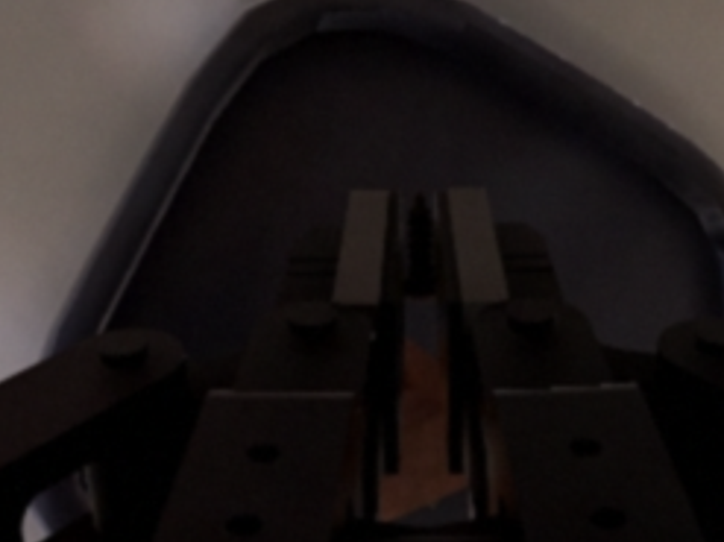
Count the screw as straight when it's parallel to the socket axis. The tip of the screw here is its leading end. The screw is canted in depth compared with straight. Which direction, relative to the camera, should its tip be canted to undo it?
Away from the camera
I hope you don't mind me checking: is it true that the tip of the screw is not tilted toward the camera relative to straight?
No
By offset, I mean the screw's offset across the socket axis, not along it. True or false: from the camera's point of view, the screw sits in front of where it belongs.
True
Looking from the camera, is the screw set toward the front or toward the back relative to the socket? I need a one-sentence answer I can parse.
It is set toward the front.
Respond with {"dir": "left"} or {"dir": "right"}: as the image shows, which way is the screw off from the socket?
{"dir": "right"}
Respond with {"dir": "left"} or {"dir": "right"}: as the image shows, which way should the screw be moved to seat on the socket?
{"dir": "left"}
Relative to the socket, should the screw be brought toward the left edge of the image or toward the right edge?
It should be brought toward the left edge.
